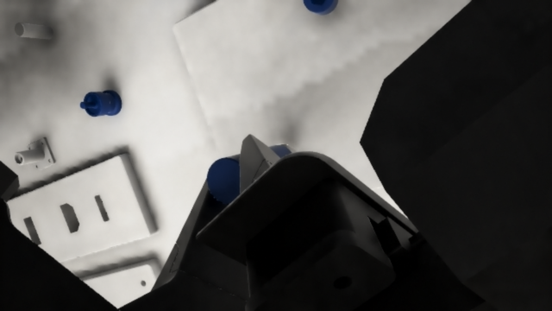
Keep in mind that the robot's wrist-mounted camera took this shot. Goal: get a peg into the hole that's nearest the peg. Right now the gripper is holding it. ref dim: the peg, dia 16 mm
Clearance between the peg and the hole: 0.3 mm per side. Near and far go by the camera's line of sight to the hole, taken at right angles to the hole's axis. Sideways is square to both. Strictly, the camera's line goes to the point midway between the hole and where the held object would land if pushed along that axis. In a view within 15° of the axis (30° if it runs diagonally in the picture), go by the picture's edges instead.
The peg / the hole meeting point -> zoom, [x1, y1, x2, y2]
[210, 90, 340, 220]
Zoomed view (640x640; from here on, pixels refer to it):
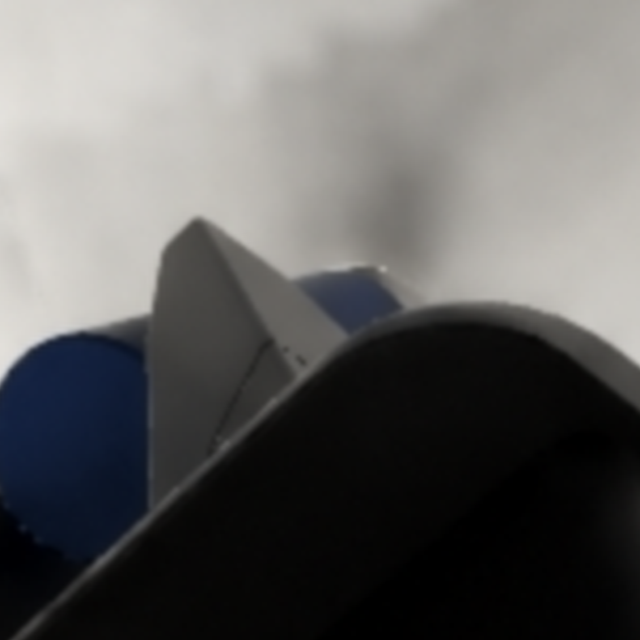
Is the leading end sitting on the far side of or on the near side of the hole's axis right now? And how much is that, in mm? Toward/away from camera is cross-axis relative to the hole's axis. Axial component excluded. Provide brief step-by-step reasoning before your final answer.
Leading end at [339, 357], hole at [362, 352]
Gap along the axis ≈ 10.2 mm
Pushed straight in, it lands at [376, 336]
Its miss has a component of 19.5 px to the near side
Scale that way ≈ 9.7 px/mm
Offset = 19.5 / 9.7 = 2.0 mm
=> Near side, 2.0 mm
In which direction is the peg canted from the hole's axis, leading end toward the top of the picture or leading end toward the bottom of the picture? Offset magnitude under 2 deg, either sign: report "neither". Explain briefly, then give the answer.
Leading end at [339, 357]
30 mm back along its center line: [202, 407]
If it were straight, that would be at [205, 434]
The difference has a component of 25.1 px toward the top of the picture
At about 13.02 px/mm, that's 25.1 / 13.02 = 1.9 mm
Its tail end leans asin(1.9 / 30) = 4° that way, so its leading end points toward the bottom of the picture
=> Down
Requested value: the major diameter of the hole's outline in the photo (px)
176 px
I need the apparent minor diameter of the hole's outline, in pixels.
161 px
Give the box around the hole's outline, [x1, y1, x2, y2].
[281, 266, 447, 437]
